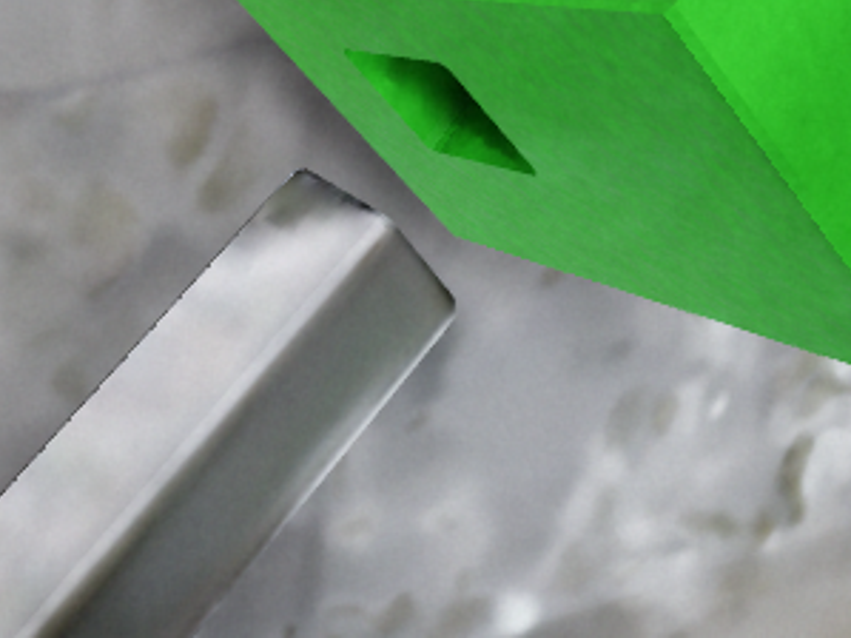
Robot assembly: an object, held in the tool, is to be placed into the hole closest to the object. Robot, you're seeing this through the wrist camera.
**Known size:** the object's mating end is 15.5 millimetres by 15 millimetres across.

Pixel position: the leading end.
(380, 233)
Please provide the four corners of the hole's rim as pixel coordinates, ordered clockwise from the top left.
(338, 47), (444, 63), (541, 177), (430, 150)
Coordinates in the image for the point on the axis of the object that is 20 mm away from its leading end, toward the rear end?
(236, 399)
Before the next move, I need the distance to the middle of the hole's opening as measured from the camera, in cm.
12.9 cm
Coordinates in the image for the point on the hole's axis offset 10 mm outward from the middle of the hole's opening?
(379, 189)
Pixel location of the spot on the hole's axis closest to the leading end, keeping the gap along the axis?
(357, 220)
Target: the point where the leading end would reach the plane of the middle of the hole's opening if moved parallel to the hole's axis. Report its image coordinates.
(460, 122)
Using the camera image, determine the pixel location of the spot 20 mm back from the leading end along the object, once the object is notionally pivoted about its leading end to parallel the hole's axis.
(252, 412)
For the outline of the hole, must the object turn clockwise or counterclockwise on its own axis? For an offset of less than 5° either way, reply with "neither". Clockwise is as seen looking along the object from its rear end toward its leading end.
Counterclockwise
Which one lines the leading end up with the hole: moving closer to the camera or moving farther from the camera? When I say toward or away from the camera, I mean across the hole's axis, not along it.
Farther
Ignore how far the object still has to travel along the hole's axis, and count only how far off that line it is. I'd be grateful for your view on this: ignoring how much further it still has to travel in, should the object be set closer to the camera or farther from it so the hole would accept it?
farther
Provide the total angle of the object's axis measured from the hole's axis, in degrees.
6.6
